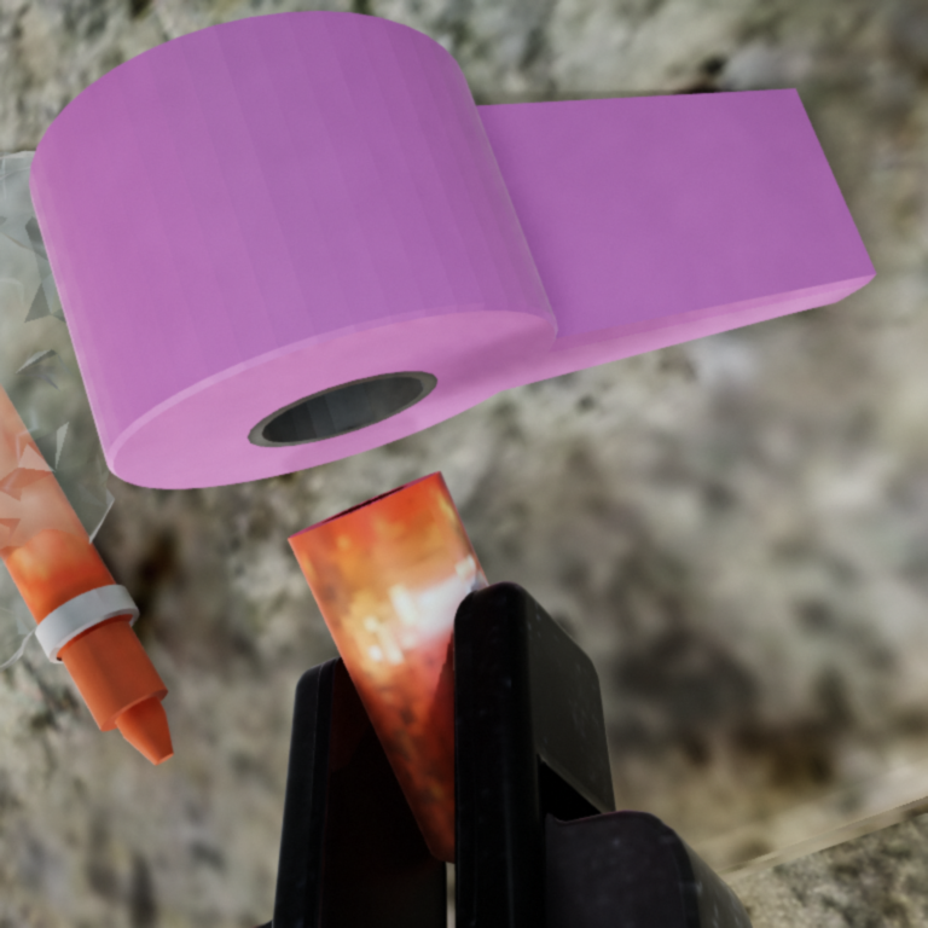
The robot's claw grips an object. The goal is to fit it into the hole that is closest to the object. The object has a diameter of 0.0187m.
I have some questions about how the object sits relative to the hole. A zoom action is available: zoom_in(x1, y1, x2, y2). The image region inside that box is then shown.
zoom_in(40, 260, 590, 810)
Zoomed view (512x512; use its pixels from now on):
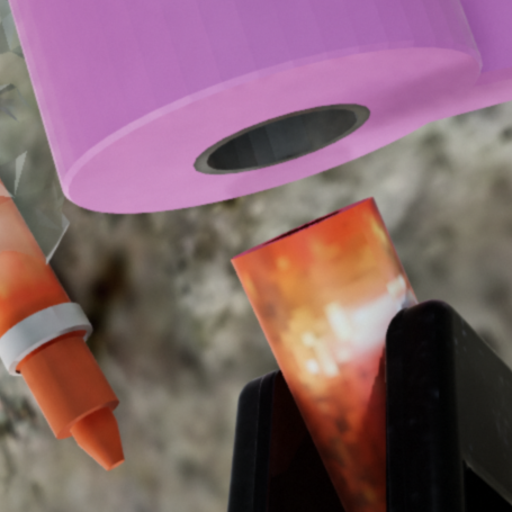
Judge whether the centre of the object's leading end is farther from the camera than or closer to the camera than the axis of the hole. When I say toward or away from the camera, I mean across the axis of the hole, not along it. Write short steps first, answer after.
Leading end at (302,227), hole at (283,141)
Gap along the axis ≈ 11.4 mm
Pushed straight in, it lands at (274,140)
Its miss has a component of 3.2 px closer to the camera
Scale that way ≈ 2.0 px/mm
Offset = 3.2 / 2.0 = 1.6 mm
So: closer
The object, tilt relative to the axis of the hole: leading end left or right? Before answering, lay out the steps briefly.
Leading end at (302,227)
20 mm back along its center line: (368,376)
If it were straight, that would be at (354,386)
The difference has a component of 16.2 px right
At about 8.37 px/mm, that's 16.2 / 8.37 = 1.9 mm
Its back end leans asin(1.9 / 20) = 5° that way, so its leading end points left
So: left
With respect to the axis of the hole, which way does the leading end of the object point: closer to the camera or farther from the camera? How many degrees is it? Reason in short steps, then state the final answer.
If it were straight, the object would be seen about 82° from end-on
It's seen about 92° from end-on
Its back end leans 92 - 82 = 10° farther from the camera, so its leading end points closer to the camera
So: closer, 10°
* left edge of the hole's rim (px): (207,165)
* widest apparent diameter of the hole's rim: 159 px
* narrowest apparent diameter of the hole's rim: 39 px
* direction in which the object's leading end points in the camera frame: [-0.40, -0.92, -0.04]
